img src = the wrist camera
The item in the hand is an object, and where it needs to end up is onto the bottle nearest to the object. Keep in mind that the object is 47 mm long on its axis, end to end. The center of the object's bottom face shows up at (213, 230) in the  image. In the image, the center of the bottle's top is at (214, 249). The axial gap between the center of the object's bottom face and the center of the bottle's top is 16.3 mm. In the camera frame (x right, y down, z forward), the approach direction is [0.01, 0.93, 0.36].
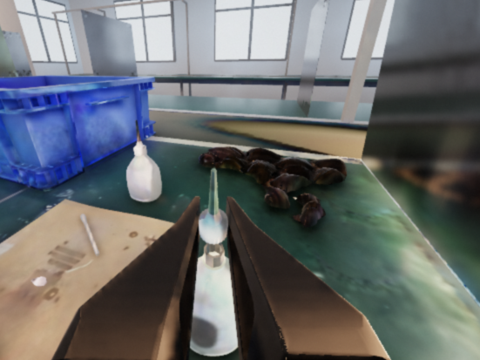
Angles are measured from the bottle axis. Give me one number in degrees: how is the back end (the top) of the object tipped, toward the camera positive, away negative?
+15.5°
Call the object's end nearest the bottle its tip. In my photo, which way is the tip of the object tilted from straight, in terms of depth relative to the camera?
Away from the camera
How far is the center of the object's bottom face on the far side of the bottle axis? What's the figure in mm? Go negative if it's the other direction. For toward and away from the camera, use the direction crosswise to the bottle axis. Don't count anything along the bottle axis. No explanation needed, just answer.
-1.7
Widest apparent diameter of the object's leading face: 29 px
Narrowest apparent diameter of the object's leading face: 28 px
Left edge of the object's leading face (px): (198, 229)
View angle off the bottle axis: 40.3°
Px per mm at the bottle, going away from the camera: 1.5
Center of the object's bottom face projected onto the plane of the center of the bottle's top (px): (212, 251)
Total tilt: 15.5°
